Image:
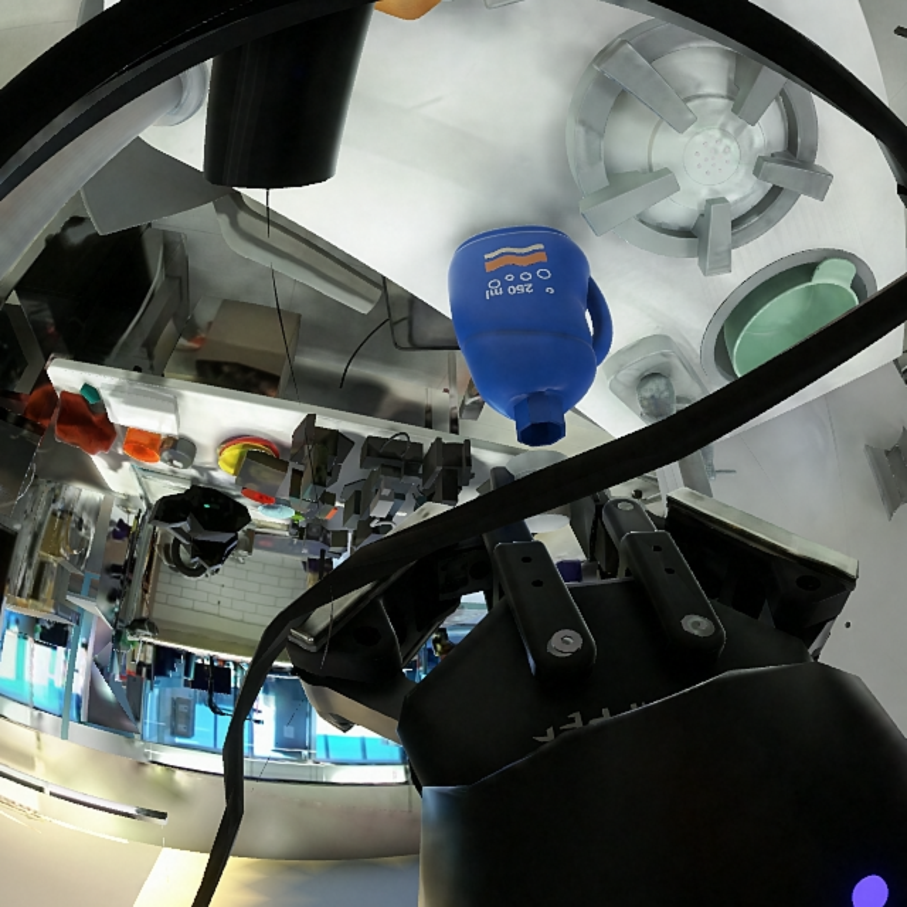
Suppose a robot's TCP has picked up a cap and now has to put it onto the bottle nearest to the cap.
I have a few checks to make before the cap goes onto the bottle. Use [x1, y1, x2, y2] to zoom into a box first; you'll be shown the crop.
[410, 340, 600, 530]
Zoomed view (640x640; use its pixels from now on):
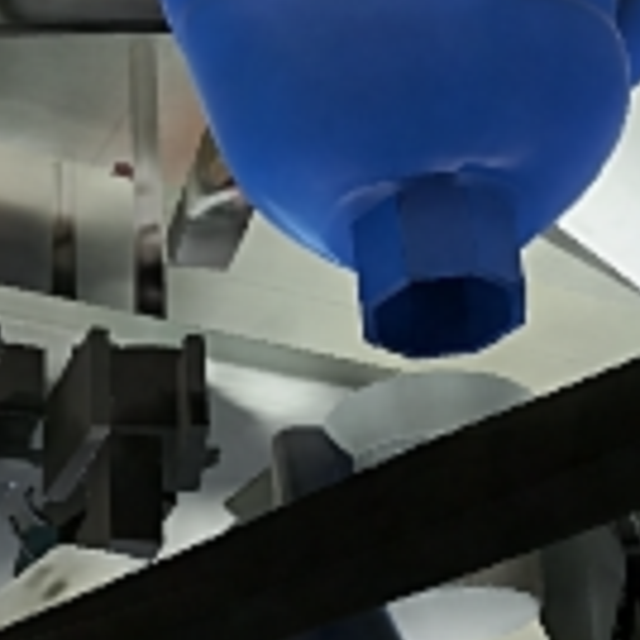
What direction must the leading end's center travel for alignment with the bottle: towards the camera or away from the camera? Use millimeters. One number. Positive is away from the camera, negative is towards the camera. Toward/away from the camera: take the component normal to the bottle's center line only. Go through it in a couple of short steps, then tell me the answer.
Leading end at (432, 422), bottle at (444, 316)
Gap along the axis ≈ 10.9 mm
Pushed straight on, it lands at (422, 338)
Its miss has a component of 19.2 px away from the camera
Scale that way ≈ 4.53 px/mm
Offset = 19.2 / 4.53 = 4.2 mm
Answer: -4.2
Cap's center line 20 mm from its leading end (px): (452, 590)
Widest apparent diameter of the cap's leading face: 223 px
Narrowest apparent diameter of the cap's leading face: 104 px
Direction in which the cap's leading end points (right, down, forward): [-0.02, -0.87, 0.49]
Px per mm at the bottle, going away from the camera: 4.6
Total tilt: 0 degrees
